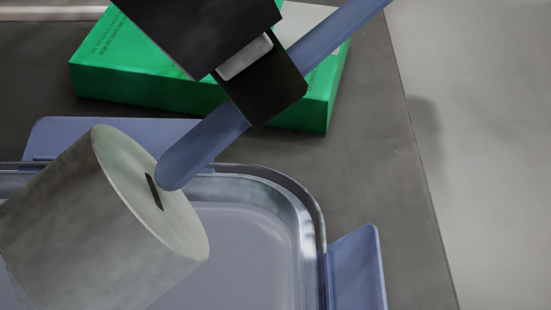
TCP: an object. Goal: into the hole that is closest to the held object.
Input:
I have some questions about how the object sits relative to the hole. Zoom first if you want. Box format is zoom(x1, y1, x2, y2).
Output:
zoom(130, 100, 270, 240)
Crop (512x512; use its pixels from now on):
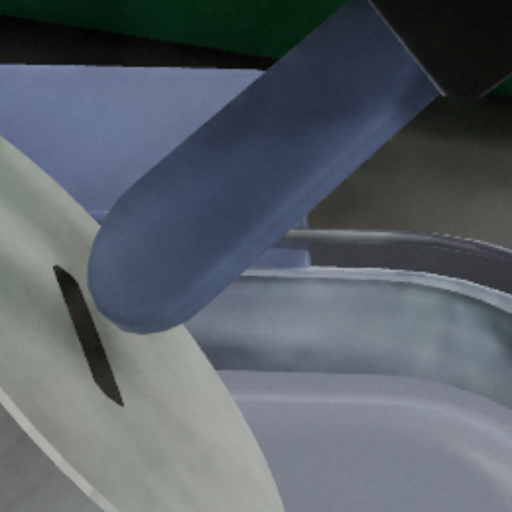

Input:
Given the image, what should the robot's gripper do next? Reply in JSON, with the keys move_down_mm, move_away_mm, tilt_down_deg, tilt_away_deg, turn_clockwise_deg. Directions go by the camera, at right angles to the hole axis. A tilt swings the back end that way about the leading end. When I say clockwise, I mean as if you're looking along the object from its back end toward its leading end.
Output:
{"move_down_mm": 1.3, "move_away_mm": 1.0, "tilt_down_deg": 1, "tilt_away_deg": -3, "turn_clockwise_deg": -1}
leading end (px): (98, 305)
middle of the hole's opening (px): (87, 333)
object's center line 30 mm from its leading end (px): (357, 86)
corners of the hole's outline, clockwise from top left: (49, 258), (78, 280), (127, 411), (97, 389)
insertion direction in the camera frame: [-0.78, 0.62, 0.13]
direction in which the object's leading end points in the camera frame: [-0.76, 0.64, 0.08]
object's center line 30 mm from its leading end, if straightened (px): (360, 93)
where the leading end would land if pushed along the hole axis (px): (75, 324)
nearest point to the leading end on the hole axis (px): (109, 314)
